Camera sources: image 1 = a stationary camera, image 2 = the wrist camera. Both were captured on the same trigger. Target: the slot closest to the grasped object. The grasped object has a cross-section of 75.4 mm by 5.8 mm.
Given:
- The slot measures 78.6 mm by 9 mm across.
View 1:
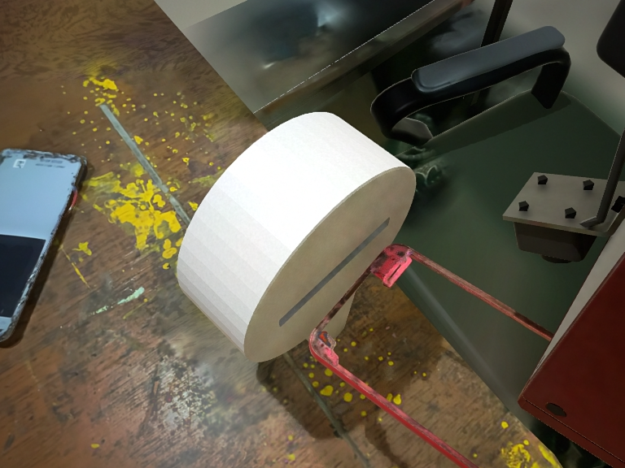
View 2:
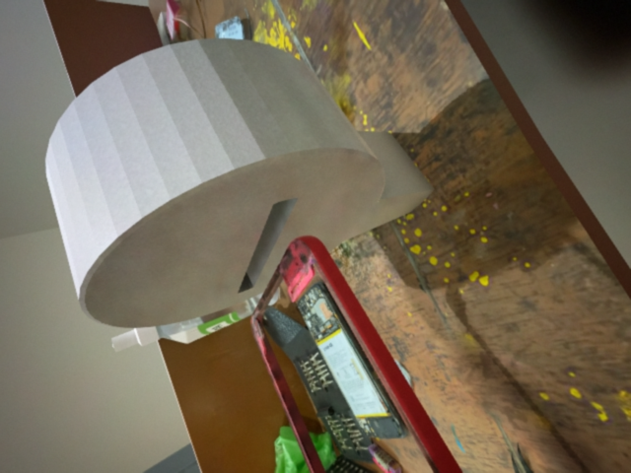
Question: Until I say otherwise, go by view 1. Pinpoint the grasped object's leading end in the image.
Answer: (349, 289)
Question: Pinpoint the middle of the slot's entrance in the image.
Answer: (337, 269)
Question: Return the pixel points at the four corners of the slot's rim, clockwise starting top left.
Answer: (278, 320), (390, 215), (388, 225), (279, 327)
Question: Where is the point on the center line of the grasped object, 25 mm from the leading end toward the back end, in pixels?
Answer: (393, 318)
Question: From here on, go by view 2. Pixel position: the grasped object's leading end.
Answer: (272, 282)
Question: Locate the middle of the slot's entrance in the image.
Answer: (260, 256)
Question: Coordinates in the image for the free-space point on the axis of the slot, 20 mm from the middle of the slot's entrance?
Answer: (282, 299)
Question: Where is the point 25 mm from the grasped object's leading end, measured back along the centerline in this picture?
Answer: (299, 338)
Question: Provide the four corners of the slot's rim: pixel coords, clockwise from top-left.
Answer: (273, 202), (298, 196), (253, 287), (237, 293)
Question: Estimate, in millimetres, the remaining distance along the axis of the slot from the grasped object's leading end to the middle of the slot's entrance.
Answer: 11 mm
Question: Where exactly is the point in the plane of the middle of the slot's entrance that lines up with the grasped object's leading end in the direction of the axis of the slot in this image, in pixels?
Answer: (261, 259)
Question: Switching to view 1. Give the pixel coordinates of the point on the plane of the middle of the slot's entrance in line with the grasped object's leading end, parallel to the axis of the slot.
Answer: (332, 274)
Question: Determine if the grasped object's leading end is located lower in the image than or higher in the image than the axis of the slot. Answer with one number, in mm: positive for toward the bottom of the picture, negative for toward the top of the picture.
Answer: 3
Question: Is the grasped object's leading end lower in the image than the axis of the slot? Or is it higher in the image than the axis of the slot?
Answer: Lower
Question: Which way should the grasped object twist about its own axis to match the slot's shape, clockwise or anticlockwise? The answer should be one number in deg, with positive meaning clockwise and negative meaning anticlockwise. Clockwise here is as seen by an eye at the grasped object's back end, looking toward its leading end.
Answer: -5
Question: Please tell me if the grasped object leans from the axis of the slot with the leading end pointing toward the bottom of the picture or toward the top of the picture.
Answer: Down
